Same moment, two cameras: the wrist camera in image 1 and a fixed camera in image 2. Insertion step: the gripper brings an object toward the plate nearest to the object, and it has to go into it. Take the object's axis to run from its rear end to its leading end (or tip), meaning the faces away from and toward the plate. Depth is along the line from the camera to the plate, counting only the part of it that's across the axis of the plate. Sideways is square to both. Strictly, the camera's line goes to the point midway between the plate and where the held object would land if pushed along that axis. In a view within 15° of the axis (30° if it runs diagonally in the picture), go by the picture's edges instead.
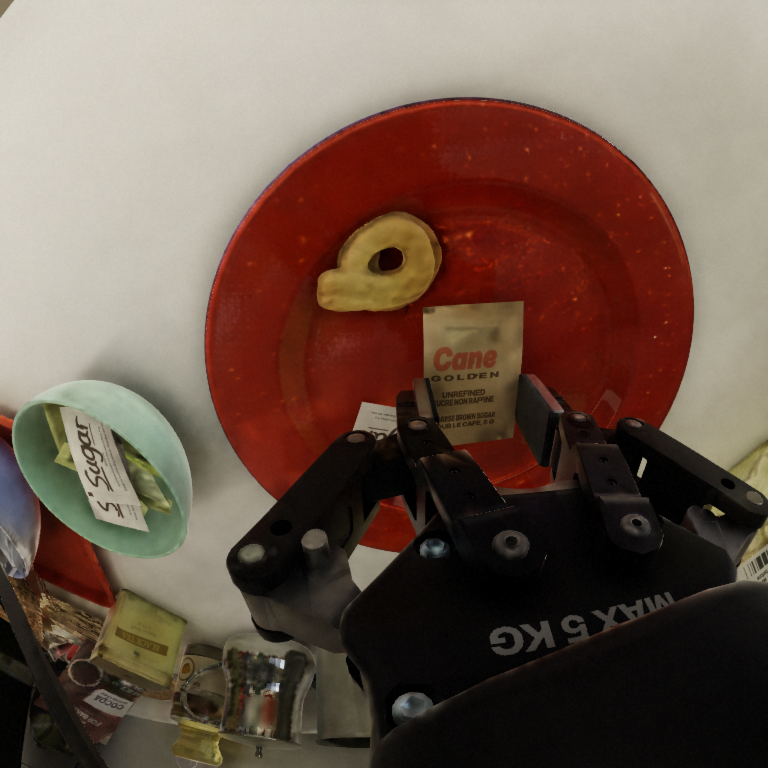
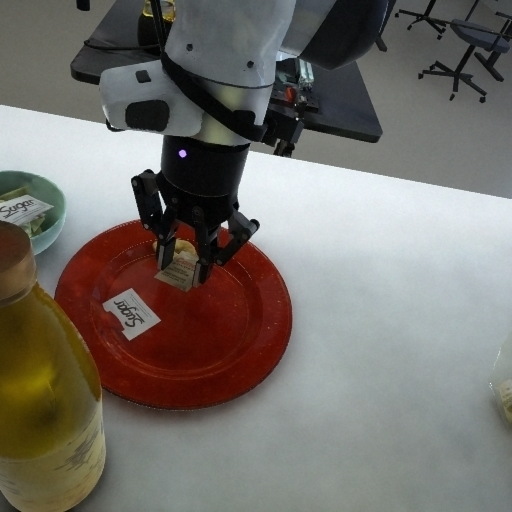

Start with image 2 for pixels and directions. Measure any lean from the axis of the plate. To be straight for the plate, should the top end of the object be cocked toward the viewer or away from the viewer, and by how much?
Toward the viewer, 8°
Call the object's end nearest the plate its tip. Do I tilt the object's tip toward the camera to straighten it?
No.
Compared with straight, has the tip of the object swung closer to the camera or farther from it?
closer
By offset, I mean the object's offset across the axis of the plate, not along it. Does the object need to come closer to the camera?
Yes.
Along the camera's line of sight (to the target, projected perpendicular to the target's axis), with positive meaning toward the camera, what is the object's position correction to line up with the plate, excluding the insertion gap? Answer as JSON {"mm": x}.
{"mm": 22}
